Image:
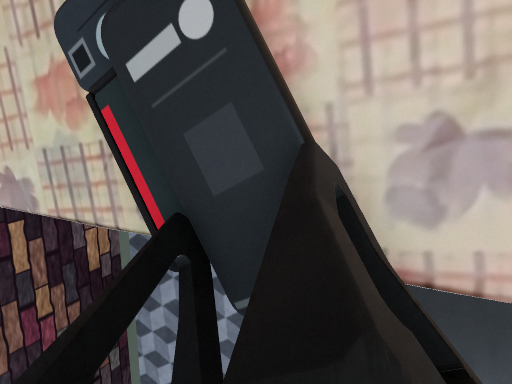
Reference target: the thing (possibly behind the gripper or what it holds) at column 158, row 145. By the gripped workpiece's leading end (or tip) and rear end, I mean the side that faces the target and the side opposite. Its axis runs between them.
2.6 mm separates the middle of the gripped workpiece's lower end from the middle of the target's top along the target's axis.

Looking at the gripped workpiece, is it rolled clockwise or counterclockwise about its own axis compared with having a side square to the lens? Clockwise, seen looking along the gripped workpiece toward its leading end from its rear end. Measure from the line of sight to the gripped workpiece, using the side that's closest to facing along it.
Counterclockwise

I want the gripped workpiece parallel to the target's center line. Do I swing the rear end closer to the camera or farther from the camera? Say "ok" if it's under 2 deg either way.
ok

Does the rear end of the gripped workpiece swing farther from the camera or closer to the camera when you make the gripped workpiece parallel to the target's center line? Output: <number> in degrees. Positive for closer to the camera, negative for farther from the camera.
-1

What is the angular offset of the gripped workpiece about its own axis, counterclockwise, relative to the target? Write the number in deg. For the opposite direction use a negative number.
0

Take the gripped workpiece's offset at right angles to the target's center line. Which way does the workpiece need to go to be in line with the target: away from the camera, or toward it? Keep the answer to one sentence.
It needs to go away from the camera.

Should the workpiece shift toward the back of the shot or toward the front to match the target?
Toward the back

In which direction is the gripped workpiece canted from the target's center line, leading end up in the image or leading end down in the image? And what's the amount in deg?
Up, 1 deg

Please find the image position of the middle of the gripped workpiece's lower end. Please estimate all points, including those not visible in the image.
(228, 140)

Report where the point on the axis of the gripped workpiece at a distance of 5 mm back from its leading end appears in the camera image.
(220, 141)

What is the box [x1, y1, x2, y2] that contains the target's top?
[92, 38, 235, 239]

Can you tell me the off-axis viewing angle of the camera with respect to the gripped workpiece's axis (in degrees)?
31 deg

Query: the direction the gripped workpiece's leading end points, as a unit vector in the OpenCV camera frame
[0.44, -0.21, 0.87]

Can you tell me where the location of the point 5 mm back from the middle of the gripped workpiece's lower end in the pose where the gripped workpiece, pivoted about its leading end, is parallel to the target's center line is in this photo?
(220, 141)

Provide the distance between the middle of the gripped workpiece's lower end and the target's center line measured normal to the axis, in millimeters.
32.7 mm
